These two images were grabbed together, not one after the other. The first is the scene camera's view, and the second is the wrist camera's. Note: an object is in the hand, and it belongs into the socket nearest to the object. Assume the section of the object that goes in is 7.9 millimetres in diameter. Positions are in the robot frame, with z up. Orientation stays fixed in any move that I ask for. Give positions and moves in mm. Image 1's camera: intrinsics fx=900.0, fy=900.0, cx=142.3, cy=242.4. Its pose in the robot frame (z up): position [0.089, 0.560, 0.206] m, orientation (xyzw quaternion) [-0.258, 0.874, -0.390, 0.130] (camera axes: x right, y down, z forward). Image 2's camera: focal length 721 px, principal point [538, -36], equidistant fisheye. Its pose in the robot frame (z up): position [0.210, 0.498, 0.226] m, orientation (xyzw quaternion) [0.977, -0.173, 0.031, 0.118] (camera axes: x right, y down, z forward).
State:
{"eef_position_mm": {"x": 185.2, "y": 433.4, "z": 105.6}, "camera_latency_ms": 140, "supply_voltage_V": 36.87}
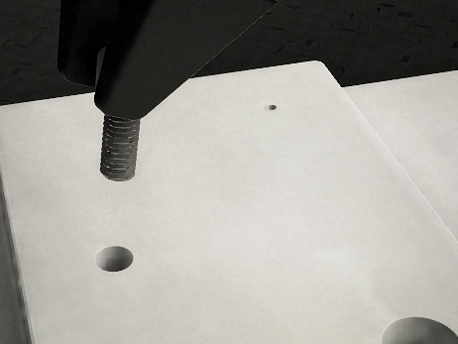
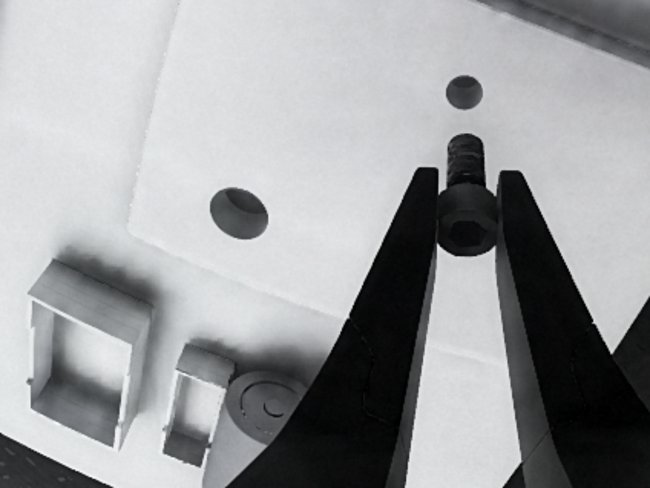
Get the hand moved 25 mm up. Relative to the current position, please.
{"x": 0.0, "y": 0.0, "z": 25.0}
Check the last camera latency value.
140 ms
